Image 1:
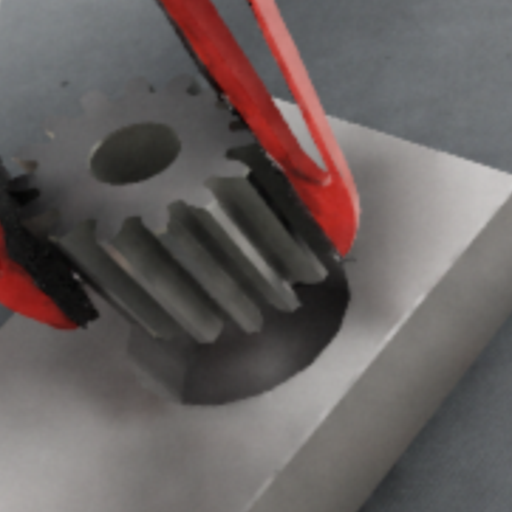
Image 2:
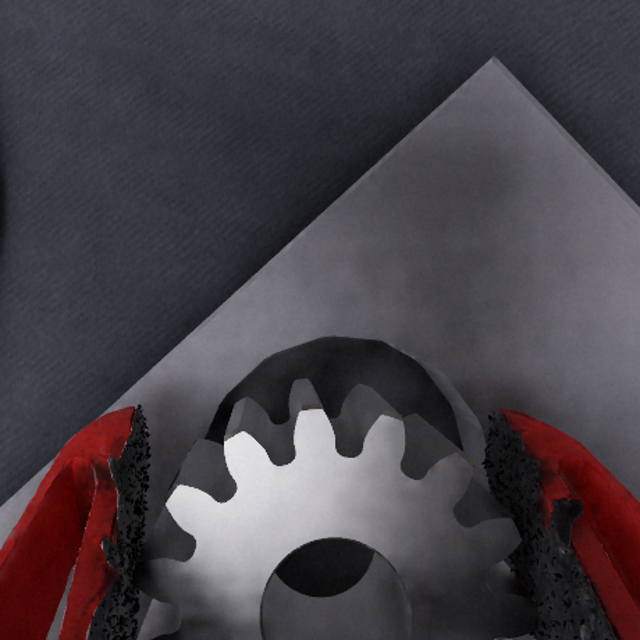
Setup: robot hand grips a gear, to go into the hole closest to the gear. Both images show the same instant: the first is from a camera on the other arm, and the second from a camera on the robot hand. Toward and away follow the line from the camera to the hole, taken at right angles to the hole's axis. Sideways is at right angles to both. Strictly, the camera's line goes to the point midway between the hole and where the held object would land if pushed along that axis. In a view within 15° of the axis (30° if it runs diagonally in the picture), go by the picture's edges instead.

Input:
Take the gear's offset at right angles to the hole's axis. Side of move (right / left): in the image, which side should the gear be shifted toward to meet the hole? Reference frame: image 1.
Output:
Left
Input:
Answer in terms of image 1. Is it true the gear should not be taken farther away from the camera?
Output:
Yes
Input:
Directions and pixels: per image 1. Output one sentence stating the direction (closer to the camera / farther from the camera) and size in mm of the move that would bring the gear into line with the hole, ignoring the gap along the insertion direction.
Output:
Move it 1.5 mm closer to the camera.
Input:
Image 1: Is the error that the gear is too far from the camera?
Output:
Yes
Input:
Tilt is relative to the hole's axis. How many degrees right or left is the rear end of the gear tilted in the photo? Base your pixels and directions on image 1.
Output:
2° right.
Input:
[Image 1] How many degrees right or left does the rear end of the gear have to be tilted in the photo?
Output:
2° left.
